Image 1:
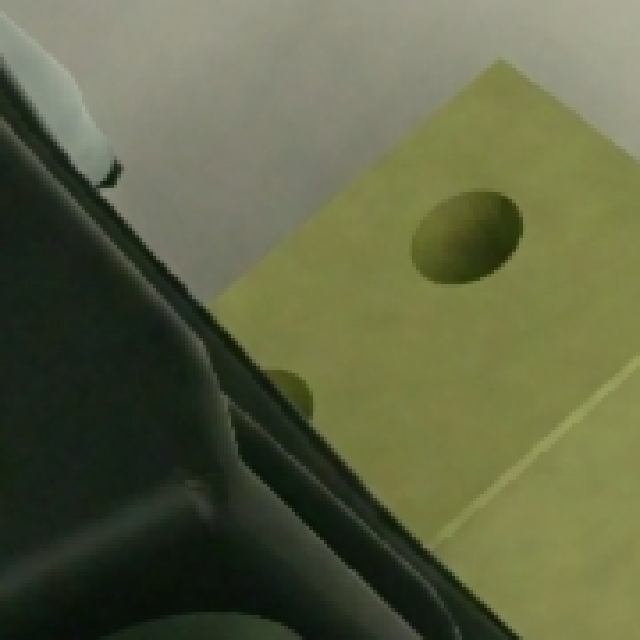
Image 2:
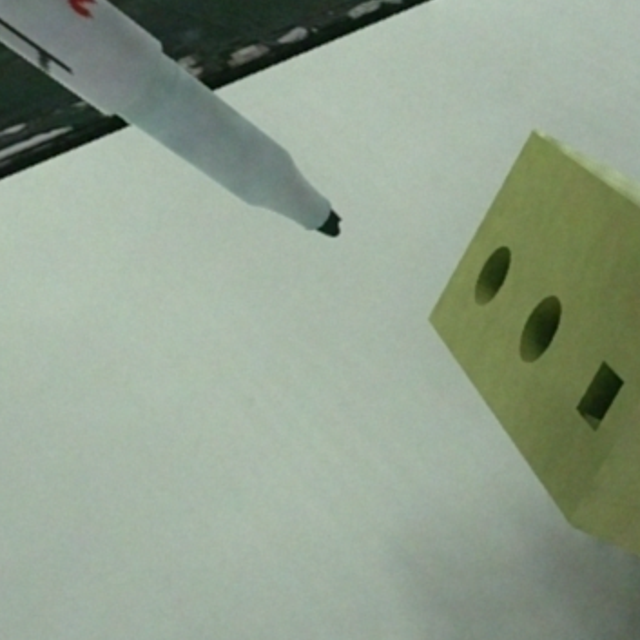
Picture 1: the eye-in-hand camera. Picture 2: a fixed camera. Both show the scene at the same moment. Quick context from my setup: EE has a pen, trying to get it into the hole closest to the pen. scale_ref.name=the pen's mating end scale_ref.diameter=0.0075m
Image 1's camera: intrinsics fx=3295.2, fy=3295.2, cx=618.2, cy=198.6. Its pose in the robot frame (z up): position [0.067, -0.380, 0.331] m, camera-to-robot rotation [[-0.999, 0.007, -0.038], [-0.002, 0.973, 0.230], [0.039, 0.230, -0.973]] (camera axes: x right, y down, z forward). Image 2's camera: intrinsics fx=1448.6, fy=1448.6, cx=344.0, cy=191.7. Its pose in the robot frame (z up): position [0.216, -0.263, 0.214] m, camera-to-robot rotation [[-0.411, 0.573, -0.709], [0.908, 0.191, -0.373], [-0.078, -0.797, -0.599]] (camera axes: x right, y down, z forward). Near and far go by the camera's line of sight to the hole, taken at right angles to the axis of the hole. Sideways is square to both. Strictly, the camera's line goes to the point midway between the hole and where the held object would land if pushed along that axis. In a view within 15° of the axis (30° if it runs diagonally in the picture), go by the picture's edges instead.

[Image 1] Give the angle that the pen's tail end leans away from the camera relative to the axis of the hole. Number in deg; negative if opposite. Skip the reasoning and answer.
-14
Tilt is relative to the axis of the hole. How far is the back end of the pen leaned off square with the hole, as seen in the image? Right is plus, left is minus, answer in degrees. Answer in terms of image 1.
-10°
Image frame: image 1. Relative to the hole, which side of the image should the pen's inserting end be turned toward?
Left
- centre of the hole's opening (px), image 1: (256, 418)
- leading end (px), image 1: (110, 180)
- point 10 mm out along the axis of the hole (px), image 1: (206, 343)
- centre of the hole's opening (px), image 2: (540, 329)
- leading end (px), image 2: (340, 232)
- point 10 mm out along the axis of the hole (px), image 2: (473, 297)
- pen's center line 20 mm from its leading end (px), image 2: (220, 143)
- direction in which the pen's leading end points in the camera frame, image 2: [0.69, 0.53, 0.50]
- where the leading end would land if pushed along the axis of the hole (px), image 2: (539, 325)
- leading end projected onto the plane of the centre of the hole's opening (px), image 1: (265, 413)
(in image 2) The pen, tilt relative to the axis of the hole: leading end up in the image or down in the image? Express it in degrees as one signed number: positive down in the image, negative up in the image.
10
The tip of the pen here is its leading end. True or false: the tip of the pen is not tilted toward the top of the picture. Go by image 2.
True
